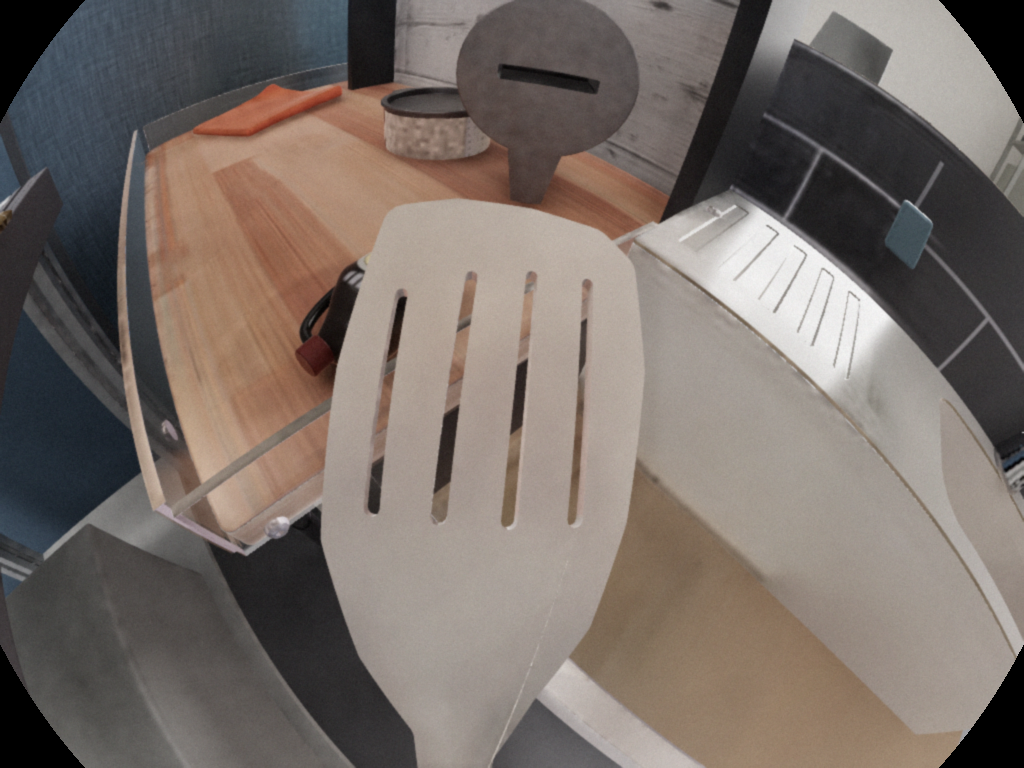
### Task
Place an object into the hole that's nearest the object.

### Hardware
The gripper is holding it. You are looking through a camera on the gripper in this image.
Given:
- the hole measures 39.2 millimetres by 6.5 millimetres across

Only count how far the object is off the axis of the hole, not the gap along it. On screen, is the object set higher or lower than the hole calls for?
higher
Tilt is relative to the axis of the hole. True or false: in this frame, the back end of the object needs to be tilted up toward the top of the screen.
True
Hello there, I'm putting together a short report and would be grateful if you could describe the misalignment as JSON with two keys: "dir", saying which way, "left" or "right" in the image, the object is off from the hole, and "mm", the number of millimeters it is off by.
{"dir": "left", "mm": 9}
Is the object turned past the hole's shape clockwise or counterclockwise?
clockwise
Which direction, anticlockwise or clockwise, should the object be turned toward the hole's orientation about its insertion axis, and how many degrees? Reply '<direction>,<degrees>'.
anticlockwise,3.2
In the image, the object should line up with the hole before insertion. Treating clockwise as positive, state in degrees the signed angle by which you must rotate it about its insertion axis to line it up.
-3.2°
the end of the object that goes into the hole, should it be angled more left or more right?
left
